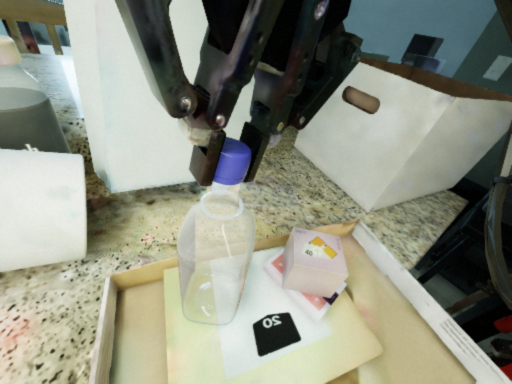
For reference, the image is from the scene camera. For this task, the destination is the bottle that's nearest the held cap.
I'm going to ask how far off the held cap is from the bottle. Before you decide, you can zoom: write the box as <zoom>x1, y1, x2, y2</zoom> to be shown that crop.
<zoom>180, 110, 280, 210</zoom>
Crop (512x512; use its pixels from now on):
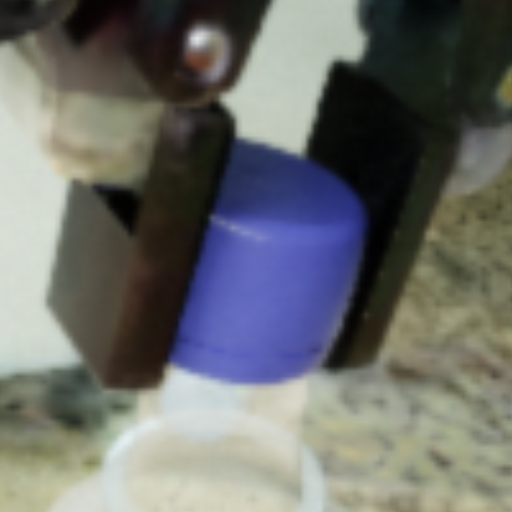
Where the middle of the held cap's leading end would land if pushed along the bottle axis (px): [216, 376]
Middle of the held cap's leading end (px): [221, 326]
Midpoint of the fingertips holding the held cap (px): [214, 345]
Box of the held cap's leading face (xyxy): [111, 272, 326, 388]
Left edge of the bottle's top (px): [140, 373]
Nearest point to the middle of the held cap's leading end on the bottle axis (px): [230, 333]
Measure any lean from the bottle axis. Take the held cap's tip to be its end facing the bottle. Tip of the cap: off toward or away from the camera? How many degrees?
Toward, 6.3°
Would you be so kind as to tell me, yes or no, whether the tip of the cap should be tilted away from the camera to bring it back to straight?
Yes
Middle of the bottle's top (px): [225, 382]
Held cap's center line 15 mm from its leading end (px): [247, 226]
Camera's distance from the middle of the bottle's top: 15.6 cm
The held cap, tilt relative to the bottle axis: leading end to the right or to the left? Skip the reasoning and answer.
Left
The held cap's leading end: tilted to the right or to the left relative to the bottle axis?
Left
